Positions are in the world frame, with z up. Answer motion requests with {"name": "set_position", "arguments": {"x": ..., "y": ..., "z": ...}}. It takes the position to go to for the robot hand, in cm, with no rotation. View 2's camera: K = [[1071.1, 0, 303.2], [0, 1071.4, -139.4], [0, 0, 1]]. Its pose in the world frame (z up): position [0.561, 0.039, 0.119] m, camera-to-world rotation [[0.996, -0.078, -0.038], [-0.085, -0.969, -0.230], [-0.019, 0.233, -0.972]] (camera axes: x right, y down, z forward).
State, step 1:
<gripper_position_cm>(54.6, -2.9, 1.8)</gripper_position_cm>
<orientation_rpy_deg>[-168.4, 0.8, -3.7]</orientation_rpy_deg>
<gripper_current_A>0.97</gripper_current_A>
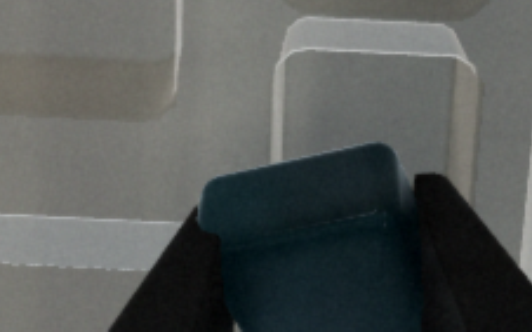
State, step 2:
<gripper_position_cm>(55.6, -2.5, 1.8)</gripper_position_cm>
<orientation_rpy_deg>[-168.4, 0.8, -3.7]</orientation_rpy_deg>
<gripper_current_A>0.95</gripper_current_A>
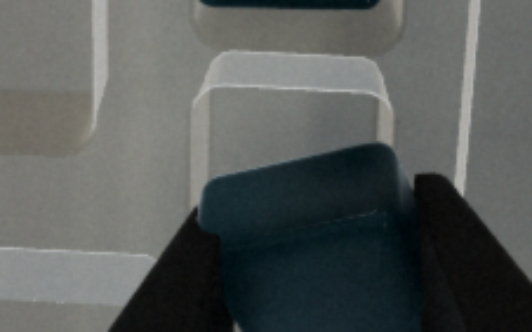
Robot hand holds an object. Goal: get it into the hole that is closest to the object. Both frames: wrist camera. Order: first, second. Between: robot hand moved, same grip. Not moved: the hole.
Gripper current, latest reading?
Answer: 0.95 A
